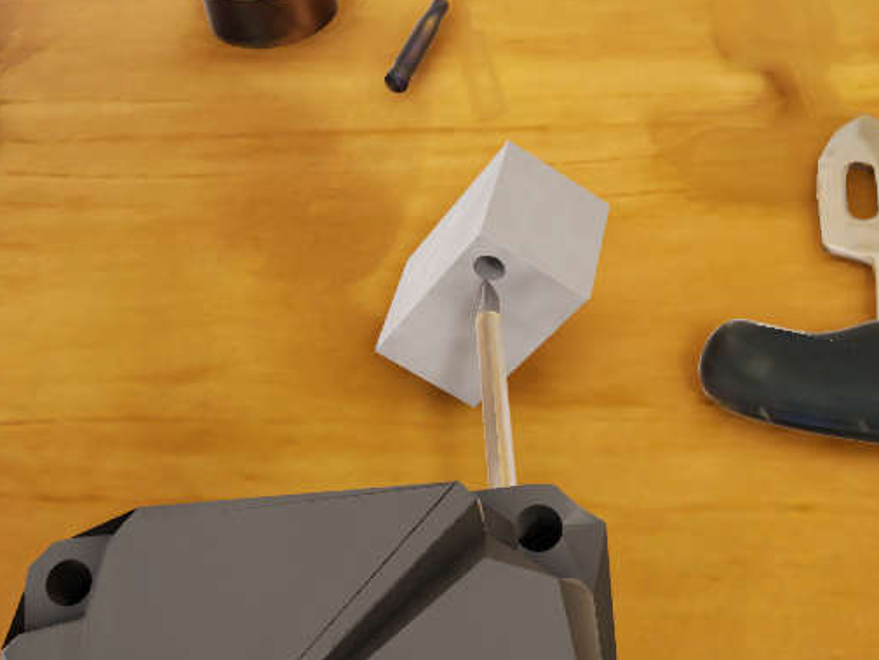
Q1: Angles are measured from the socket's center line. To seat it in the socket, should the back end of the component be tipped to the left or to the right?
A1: left
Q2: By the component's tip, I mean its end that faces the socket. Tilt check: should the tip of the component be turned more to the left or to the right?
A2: right
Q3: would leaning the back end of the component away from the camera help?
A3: no
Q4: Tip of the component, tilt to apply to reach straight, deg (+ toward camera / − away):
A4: -4.3°
